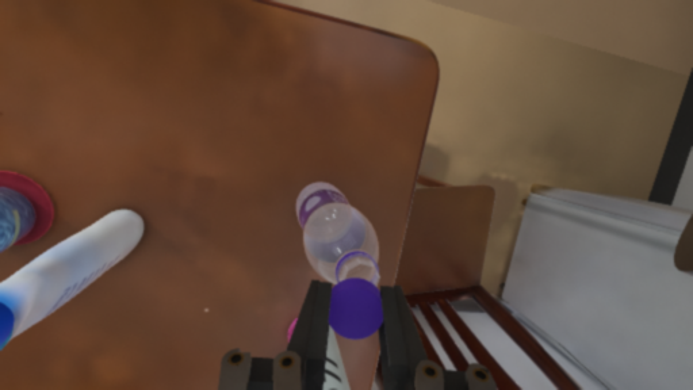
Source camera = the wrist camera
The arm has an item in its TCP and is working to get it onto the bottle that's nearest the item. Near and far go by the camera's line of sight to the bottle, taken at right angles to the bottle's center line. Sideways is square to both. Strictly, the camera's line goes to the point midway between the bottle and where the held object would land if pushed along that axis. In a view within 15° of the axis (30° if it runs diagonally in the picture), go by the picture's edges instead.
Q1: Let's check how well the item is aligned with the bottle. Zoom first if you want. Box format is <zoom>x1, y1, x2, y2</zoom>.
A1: <zoom>260, 230, 400, 370</zoom>
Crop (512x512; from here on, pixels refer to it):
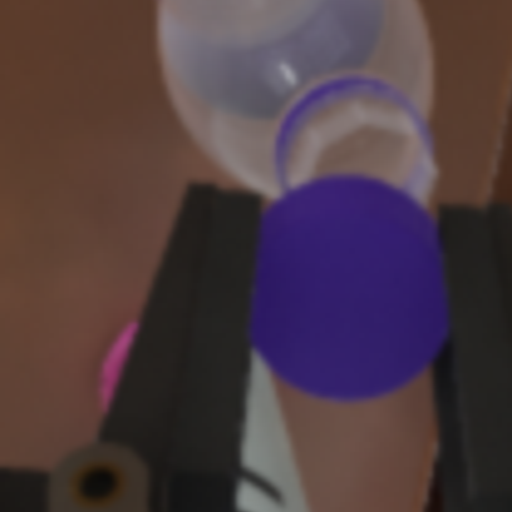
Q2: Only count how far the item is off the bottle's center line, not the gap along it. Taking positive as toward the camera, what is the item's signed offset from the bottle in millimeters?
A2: +7 mm
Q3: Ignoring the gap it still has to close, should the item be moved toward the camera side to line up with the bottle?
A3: No
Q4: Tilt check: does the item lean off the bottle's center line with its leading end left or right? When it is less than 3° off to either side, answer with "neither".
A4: right
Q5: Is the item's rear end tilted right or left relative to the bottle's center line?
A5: left
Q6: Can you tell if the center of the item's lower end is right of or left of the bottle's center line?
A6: left
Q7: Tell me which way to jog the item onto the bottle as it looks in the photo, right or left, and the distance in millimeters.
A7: Right, 10 millimeters
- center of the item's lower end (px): (346, 268)
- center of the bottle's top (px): (368, 184)
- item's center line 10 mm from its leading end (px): (346, 304)
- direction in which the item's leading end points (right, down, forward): [0.02, -0.21, 0.98]
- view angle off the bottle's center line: 31°
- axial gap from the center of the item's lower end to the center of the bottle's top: 30 mm
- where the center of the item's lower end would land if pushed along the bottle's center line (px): (308, 181)
